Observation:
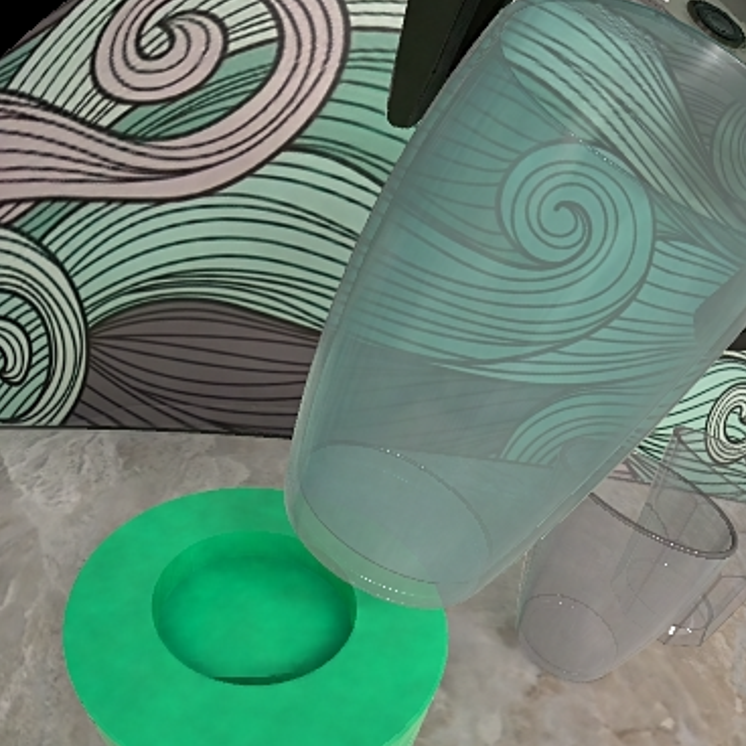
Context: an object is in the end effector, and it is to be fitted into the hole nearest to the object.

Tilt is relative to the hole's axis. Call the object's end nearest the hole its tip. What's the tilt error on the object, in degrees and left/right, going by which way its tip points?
14° left
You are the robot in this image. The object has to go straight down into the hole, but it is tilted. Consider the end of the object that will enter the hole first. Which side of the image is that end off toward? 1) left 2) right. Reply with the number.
1
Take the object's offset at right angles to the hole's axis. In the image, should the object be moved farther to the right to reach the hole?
No
